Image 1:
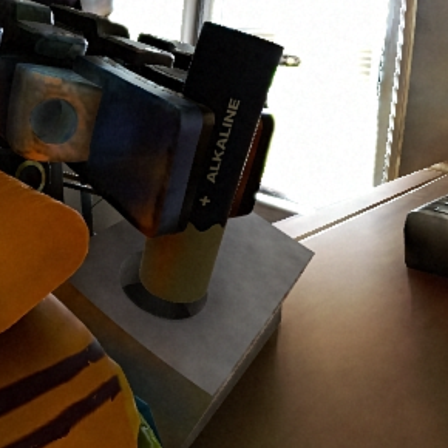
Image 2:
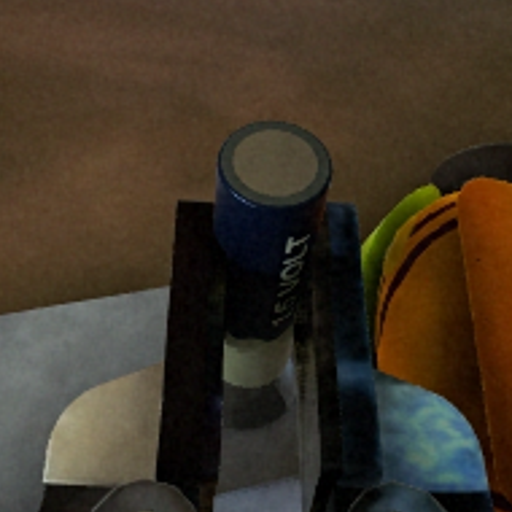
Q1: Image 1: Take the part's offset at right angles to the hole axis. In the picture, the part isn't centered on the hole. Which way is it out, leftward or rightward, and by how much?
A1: Rightward, 2 mm
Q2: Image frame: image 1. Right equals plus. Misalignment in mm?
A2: 2 mm
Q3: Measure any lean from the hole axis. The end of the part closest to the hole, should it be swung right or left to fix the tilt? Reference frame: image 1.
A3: It should be swung left.
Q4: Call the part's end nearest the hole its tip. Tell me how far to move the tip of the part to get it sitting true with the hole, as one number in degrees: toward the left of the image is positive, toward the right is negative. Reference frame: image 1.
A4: 8°
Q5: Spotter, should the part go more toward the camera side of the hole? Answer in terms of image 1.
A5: No
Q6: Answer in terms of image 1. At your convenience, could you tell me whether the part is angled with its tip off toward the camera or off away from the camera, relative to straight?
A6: Toward
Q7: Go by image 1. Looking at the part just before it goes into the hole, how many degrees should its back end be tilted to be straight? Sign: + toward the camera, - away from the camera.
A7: +8°
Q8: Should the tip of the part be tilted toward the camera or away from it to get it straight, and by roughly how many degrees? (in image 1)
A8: Away from the camera, 8°
